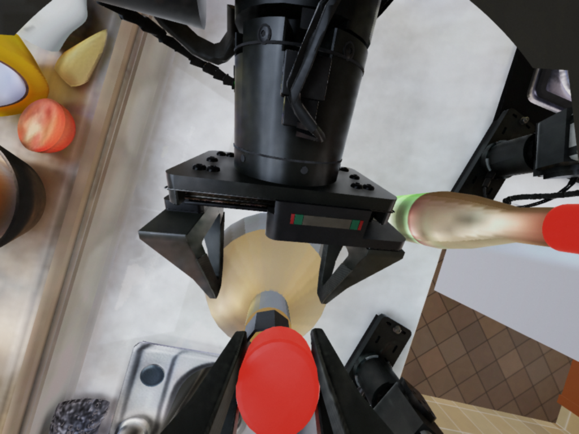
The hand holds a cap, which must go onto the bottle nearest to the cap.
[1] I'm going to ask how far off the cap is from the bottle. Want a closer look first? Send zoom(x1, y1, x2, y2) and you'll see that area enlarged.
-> zoom(190, 284, 340, 434)
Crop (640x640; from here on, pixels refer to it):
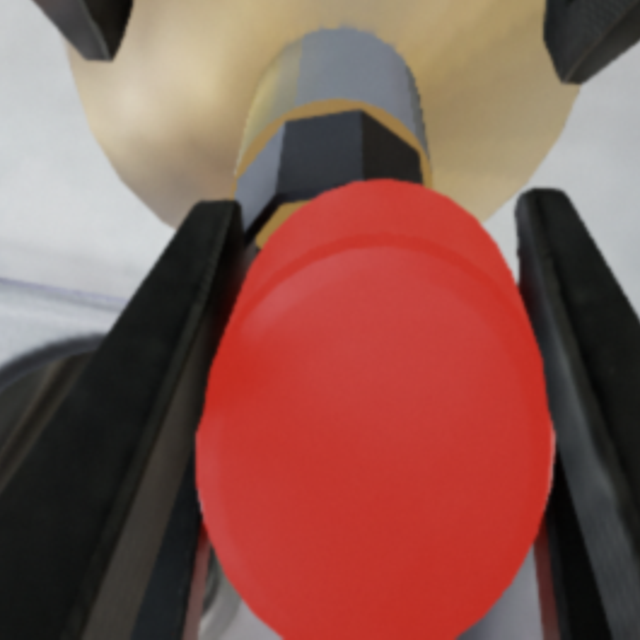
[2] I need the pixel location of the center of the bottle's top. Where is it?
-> (331, 288)
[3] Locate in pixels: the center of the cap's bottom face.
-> (379, 333)
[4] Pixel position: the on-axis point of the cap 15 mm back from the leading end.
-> (377, 415)
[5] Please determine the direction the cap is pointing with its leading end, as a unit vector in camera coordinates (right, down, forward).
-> [-0.04, 0.24, 0.97]
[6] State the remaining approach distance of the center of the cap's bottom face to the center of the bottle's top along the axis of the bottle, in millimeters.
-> 6.7 mm
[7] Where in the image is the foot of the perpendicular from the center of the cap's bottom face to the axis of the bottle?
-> (330, 334)
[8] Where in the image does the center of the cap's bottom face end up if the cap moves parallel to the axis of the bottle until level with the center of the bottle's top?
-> (376, 288)
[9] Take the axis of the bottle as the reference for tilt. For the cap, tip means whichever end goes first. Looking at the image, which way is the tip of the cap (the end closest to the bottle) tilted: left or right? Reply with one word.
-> right
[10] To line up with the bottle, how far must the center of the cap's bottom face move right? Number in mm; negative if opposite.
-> -5.4
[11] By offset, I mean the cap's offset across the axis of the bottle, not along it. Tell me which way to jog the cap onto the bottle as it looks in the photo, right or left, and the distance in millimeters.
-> Left, 5.4 millimeters
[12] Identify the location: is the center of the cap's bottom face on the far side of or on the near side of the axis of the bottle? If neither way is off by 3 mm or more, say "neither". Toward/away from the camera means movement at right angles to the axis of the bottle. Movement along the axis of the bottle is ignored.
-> neither
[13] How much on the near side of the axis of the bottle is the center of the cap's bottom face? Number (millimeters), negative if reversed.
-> -0.4
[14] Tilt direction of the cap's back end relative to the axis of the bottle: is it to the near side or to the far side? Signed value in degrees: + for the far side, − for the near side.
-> -16
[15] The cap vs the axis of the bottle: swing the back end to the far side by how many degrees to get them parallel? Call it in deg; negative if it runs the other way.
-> 16
